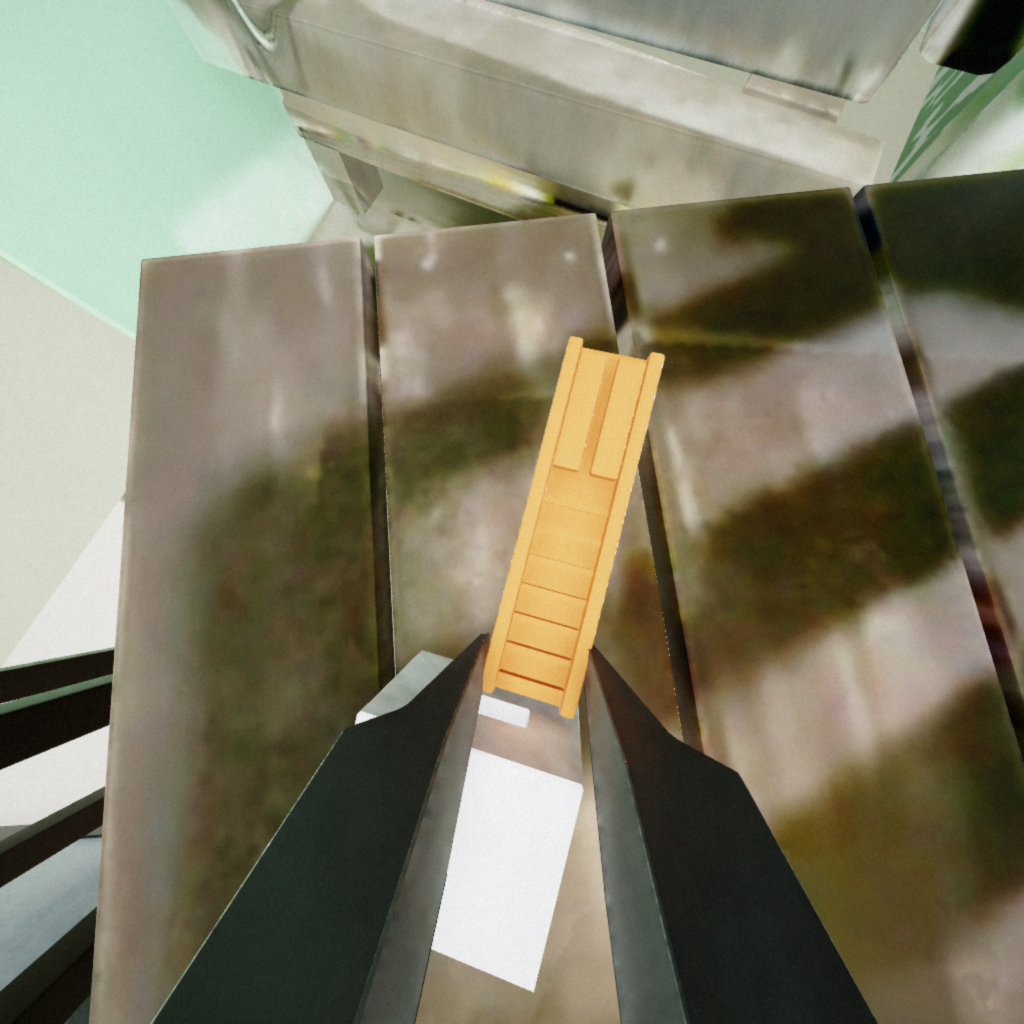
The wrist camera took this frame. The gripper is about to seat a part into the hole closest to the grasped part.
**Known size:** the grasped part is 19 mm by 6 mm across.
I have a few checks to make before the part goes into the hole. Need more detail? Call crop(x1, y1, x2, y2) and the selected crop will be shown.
crop(250, 340, 760, 850)
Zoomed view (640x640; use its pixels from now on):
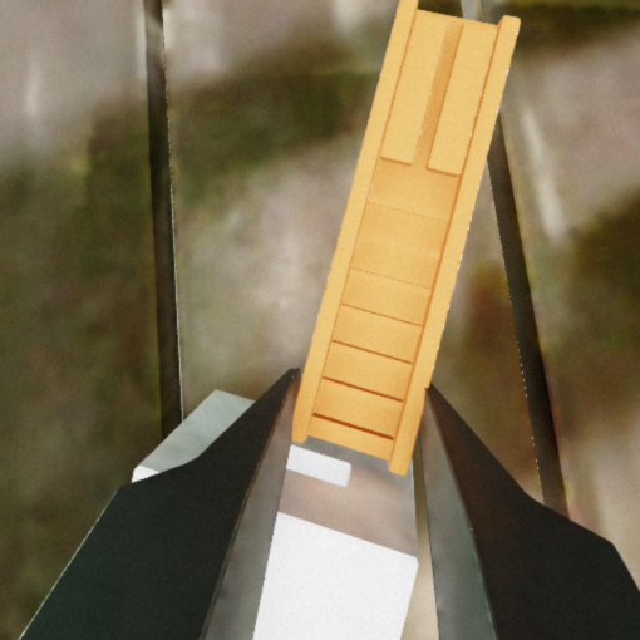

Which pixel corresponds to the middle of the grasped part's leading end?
(346, 450)

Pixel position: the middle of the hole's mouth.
(290, 456)

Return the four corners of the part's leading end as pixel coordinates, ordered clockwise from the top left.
(292, 425), (404, 459), (406, 479), (285, 440)

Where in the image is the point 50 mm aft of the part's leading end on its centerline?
(424, 144)

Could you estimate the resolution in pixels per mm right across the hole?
6.2

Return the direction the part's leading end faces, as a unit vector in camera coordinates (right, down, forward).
[-0.25, 0.97, -0.03]

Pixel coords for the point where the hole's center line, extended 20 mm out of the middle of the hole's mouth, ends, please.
(318, 337)

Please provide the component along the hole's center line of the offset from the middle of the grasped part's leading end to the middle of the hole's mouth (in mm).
4 mm

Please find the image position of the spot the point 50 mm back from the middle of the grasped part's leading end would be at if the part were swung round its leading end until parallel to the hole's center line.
(419, 139)

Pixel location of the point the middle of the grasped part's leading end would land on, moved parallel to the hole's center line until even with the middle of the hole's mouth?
(341, 473)

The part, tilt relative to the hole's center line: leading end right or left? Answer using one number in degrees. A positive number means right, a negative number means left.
-1.3

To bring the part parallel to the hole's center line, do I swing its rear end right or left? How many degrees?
Left, 1.3 degrees

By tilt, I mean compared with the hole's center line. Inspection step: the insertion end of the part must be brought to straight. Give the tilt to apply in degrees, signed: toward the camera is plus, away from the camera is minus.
-4.2°

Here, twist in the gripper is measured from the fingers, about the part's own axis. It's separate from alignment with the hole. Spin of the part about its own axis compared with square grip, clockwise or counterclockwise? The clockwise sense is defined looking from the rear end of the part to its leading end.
Clockwise

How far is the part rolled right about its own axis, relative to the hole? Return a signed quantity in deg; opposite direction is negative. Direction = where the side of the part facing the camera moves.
1.6
